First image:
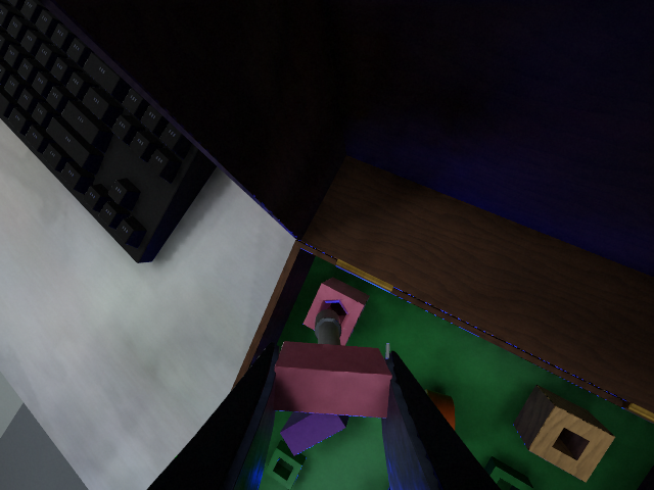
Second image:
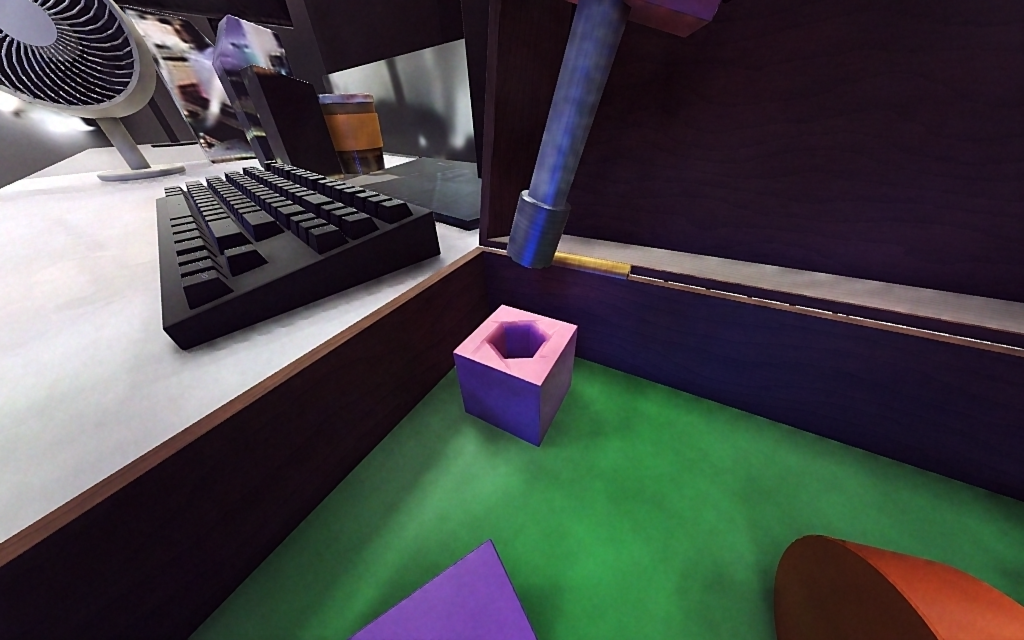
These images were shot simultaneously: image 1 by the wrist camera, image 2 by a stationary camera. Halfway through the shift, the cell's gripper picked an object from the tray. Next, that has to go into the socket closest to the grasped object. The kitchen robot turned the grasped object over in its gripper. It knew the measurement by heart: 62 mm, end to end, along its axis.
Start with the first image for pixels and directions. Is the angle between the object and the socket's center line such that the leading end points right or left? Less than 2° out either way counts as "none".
left

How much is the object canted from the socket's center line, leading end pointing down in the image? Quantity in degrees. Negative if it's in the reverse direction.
0

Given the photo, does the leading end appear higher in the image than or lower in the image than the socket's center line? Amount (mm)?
higher, 3 mm

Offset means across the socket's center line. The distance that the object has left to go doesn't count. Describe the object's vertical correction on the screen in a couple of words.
Move it down
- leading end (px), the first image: (327, 321)
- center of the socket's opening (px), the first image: (332, 315)
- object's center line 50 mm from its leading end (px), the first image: (330, 370)
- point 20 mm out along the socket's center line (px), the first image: (322, 325)
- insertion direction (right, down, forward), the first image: [0.26, -0.02, 0.97]
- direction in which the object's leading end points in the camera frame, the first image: [-0.02, -0.03, 1.00]
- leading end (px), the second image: (528, 257)
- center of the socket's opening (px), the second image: (517, 338)
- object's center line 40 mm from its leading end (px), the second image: (594, 37)
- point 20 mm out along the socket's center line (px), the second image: (515, 273)
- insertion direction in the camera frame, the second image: [0.04, 0.81, 0.59]
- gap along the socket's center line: 23 mm
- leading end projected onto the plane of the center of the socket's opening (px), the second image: (529, 331)
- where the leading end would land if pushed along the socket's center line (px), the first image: (338, 309)

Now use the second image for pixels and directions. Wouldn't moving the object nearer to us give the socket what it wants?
Yes
